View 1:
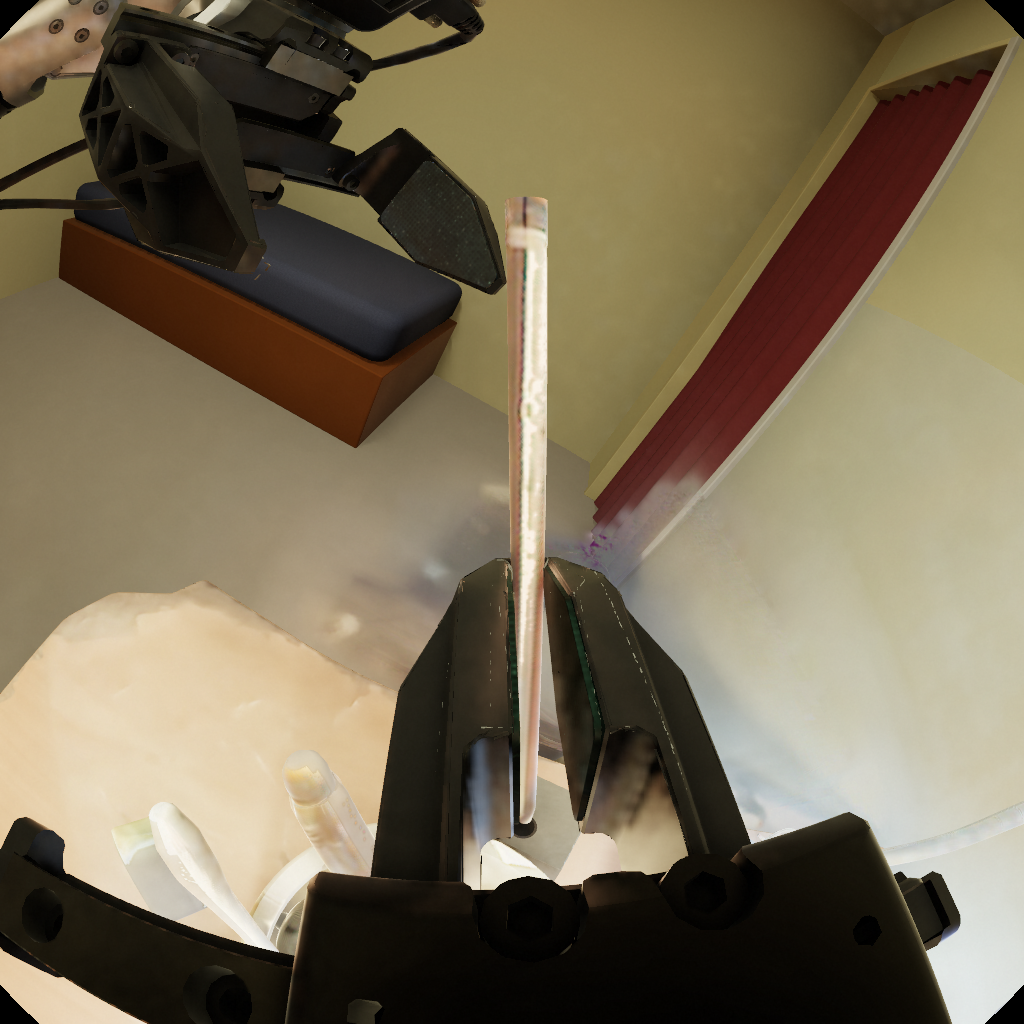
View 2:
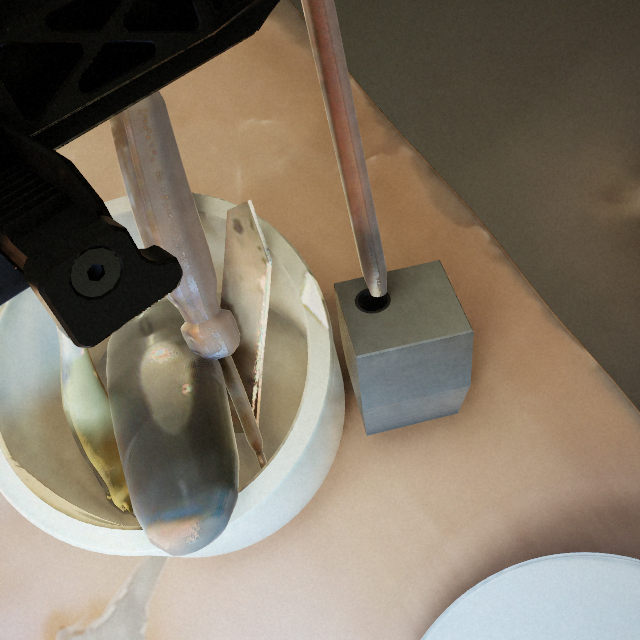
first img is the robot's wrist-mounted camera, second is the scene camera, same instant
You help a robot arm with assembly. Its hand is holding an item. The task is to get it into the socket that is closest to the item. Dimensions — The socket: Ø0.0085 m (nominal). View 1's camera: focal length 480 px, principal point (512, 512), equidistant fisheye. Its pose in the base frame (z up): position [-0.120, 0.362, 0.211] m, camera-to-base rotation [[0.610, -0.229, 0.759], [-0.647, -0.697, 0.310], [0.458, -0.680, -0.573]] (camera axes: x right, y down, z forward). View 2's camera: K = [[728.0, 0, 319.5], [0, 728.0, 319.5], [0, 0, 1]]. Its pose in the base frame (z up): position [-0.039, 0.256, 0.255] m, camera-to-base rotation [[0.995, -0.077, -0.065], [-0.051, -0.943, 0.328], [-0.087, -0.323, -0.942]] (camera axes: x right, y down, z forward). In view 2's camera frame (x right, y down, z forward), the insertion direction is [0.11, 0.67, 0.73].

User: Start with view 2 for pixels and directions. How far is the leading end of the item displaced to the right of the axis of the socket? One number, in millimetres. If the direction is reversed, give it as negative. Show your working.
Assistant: Leading end at (378, 291), socket at (372, 300)
Gap along the axis ≈ 2.4 mm
Pushed straight in, it lands at (379, 297)
Its miss has a component of 6.7 px to the right
Scale that way ≈ 3.51 px/mm
Offset = 6.7 / 3.51 = 1.9 mm
=> 1.9
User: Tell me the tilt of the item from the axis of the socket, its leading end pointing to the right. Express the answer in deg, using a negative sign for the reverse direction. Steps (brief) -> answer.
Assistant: Leading end at (378, 291)
50 mm back along its center line: (345, 130)
If it were straight, that would be at (367, 141)
The difference has a component of 21.2 px to the left
At about 4.23 px/mm, that's 21.2 / 4.23 = 5.0 mm
Its back end leans asin(5.0 / 50) = 6° that way, so its leading end points to the right
=> 6
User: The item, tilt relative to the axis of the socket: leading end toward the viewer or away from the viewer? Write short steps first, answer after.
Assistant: If it were straight, the item would be seen about 45° from end-on
It's seen about 52° from end-on
Its back end leans 52 - 45 = 7° away from the viewer, so its leading end points toward the viewer
=> toward
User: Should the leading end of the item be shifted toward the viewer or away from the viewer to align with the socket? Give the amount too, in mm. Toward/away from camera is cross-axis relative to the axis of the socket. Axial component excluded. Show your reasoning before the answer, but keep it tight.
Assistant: View 2: leading end at (378, 291), socket at (372, 300)
View 1: leading end at (524, 818), socket at (522, 825)
Let g be the gap along the axis, d the offset away from view 2's camera, and s the offset to the right in view 2
s ≈ 1.9 mm
In view 2 it looks 2.3 mm out along the axis: 0.7 g + 0.72 d = 2.3
In view 1 it looks -0.2 mm across the axis (right is positive): -0.94 d + 0.35 s = -0.2
Solving: g = 2.3 mm, d = 0.9 mm
=> 0.9 mm toward
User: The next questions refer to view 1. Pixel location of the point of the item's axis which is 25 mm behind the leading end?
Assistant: (525, 779)
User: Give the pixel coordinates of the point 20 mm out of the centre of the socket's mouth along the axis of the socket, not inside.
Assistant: (532, 797)
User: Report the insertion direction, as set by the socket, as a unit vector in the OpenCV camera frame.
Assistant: [-0.15, 0.90, 0.41]
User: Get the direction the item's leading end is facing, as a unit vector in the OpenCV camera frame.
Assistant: [0.01, 0.91, 0.41]
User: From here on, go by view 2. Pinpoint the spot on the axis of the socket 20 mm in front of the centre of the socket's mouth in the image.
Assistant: (368, 248)
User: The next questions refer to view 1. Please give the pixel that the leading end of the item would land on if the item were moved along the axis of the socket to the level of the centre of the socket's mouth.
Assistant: (523, 821)
